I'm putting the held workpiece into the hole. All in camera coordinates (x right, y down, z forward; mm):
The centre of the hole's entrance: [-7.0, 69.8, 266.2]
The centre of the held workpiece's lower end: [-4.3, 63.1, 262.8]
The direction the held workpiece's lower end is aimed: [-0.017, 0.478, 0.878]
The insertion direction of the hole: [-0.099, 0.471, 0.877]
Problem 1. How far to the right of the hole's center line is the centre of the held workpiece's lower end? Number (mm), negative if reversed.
2.1
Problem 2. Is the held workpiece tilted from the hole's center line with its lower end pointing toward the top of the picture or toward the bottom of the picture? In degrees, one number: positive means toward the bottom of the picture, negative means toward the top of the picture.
0
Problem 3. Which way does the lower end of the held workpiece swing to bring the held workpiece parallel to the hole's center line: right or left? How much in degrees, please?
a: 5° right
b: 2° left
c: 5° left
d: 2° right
c
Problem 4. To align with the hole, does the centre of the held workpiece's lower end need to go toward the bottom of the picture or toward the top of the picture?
Down
